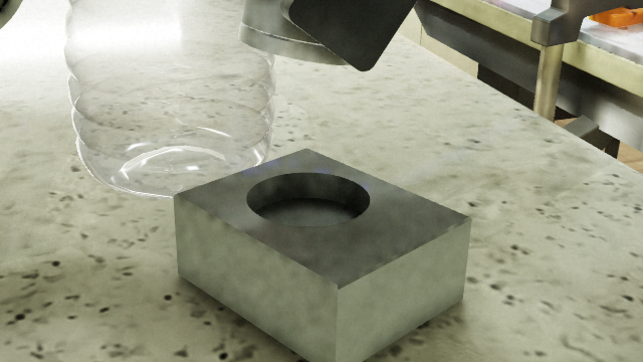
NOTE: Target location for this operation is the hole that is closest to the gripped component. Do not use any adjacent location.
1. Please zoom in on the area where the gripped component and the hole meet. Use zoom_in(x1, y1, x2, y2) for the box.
zoom_in(110, 0, 460, 350)
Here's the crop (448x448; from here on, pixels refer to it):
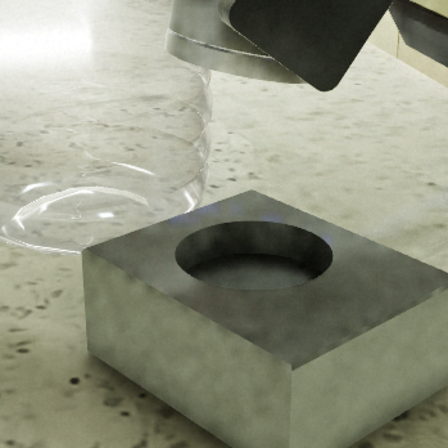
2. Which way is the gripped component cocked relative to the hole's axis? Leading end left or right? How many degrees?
10° left
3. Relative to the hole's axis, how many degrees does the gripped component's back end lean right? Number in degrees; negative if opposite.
+10
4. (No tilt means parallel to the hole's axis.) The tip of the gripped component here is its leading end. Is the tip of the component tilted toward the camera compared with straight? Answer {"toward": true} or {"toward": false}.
{"toward": true}
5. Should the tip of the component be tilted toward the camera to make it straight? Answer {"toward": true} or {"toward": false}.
{"toward": false}
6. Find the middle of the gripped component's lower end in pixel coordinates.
[246, 65]
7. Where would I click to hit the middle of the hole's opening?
[254, 253]
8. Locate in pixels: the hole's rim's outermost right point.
[332, 254]
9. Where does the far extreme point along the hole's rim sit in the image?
[254, 220]
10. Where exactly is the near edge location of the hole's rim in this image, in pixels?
[253, 290]
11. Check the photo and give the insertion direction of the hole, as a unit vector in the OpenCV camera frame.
[-0.02, 0.91, 0.42]
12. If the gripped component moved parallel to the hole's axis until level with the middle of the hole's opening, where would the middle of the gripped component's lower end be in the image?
[244, 255]
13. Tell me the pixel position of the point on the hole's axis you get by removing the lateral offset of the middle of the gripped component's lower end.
[257, 63]
